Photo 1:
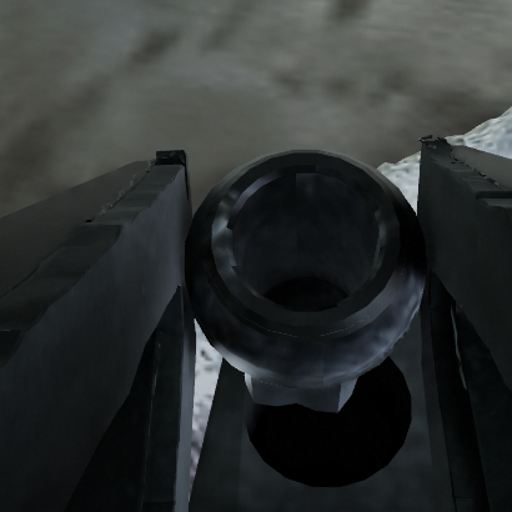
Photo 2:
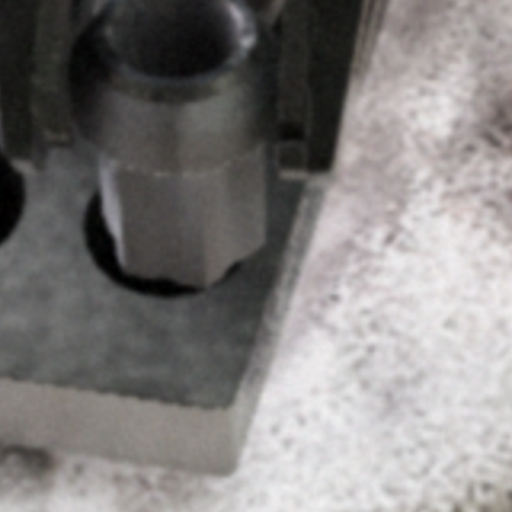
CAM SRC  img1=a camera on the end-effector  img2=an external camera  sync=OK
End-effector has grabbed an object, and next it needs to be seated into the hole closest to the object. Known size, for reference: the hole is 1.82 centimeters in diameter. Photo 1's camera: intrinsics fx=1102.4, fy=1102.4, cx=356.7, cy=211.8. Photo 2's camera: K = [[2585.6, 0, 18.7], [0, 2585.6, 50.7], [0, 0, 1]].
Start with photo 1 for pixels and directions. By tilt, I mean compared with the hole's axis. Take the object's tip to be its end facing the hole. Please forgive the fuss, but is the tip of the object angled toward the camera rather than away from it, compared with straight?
No
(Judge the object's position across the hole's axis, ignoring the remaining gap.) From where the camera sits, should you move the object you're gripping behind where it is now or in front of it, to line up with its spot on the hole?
In front
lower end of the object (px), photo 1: (305, 340)
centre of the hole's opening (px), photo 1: (327, 406)
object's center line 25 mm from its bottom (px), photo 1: (306, 251)
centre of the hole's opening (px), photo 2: (169, 225)
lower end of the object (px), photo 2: (183, 231)
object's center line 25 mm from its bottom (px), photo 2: (175, 55)
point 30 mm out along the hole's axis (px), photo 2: (153, 57)
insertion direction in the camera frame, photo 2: [0.10, 0.61, 0.79]
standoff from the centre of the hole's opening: 6.5 mm
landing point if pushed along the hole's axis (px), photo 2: (186, 264)
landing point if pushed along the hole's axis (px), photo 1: (305, 368)
